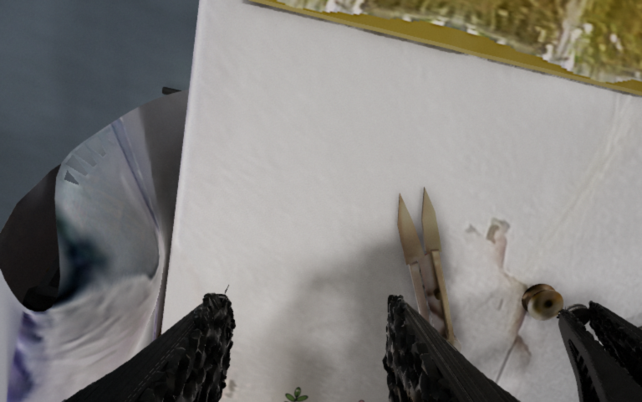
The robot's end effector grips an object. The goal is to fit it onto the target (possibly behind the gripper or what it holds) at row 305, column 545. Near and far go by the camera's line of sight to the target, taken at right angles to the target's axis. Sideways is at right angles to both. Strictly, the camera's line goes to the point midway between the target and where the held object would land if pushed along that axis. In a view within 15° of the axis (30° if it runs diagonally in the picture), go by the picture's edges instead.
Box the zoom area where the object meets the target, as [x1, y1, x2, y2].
[500, 250, 600, 350]
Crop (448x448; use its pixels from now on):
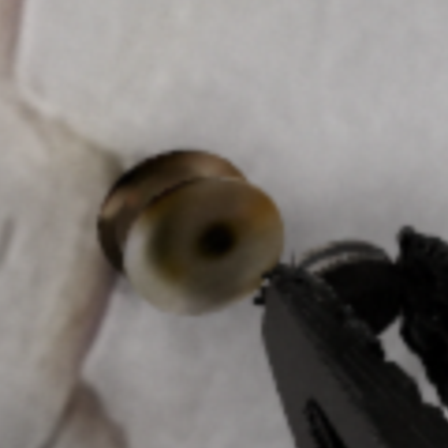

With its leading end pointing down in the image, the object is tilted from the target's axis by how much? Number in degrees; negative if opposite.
-5

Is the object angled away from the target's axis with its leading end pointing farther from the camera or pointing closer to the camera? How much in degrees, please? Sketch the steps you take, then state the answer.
Leading end at (328, 284)
10 mm back along its center line: (377, 338)
If it were straight, that would be at (377, 328)
The difference has a component of 9.3 px farther from the camera
At about 6.19 px/mm, that's 9.3 / 6.19 = 1.5 mm
Its rear end leans asin(1.5 / 10) = 9° that way, so its leading end points closer to the camera
Final answer: 9° closer

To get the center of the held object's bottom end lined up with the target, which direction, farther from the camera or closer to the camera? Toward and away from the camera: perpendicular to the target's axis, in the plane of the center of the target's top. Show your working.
Leading end at (328, 284), target at (205, 248)
Gap along the axis ≈ 15.5 mm
Pushed straight on, it lands at (261, 223)
Its miss has a component of 16.3 px farther from the camera
Scale that way ≈ 5.72 px/mm
Offset = 16.3 / 5.72 = 2.8 mm
Final answer: Closer

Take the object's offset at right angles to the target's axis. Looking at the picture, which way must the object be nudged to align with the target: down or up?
Down

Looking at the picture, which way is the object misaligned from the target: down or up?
Up

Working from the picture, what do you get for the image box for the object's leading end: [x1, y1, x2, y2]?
[268, 238, 390, 329]

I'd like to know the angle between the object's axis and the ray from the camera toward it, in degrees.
55
